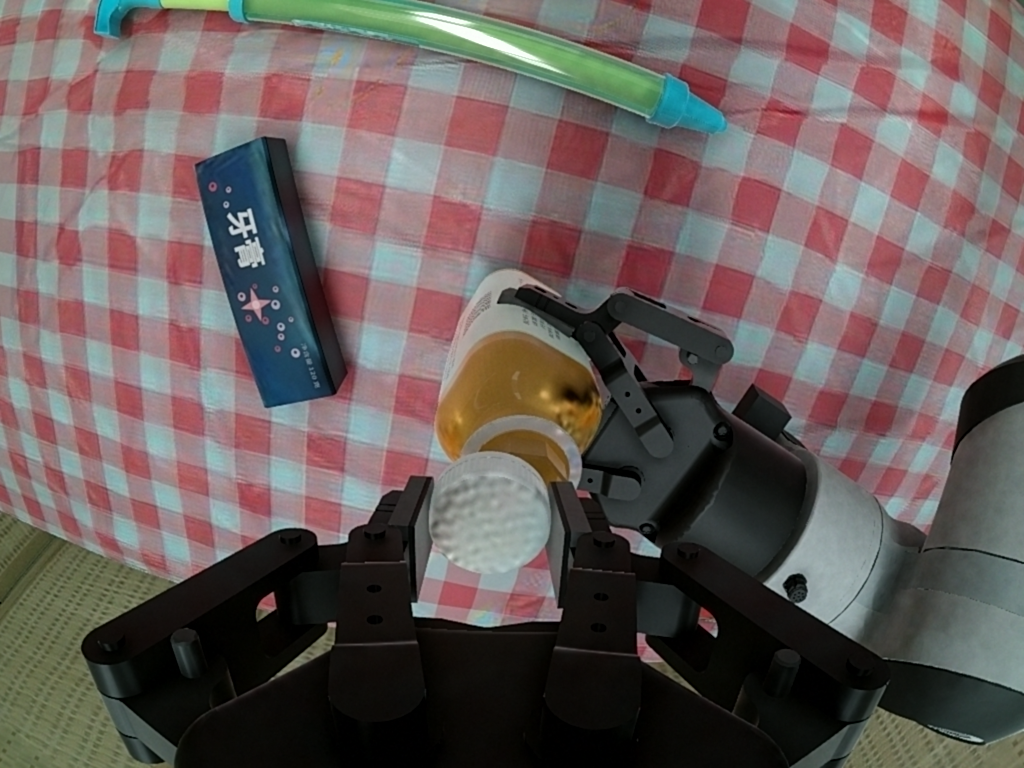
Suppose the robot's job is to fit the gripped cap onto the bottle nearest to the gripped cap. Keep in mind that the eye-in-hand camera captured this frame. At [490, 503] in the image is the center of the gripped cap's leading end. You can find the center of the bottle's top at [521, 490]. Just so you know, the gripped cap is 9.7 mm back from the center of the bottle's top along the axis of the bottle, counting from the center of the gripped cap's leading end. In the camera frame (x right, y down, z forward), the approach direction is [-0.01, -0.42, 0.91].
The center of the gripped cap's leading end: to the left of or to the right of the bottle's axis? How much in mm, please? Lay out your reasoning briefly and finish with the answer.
Leading end at [490, 503], bottle at [521, 490]
Gap along the axis ≈ 9.7 mm
Pushed straight on, it lands at [491, 485]
Its miss has a component of 30.0 px to the left
Scale that way ≈ 3.12 px/mm
Offset = 30.0 / 3.12 = 9.6 mm
Final answer: 9.6 mm left

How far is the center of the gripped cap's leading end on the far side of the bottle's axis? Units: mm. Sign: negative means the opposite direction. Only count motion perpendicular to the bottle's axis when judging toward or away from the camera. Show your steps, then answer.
Leading end at [490, 503], bottle at [521, 490]
Gap along the axis ≈ 9.7 mm
Pushed straight on, it lands at [491, 485]
Its miss has a component of 5.4 px nearer to the camera
Scale that way ≈ 2.5 px/mm
Offset = 5.4 / 2.5 = 2.2 mm
Final answer: -2.2

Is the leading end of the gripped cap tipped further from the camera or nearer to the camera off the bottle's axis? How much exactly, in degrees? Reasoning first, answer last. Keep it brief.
If it were straight, the gripped cap would be seen about 38° from end-on
It's seen about 30° from end-on
Its rear end leans 38 - 30 = 8° nearer to the camera, so its leading end points further from the camera
Final answer: 8° further
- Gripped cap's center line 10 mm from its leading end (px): [489, 521]
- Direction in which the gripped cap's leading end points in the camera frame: [-0.02, -0.30, 0.95]
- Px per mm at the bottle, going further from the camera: 2.5
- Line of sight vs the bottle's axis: 36°
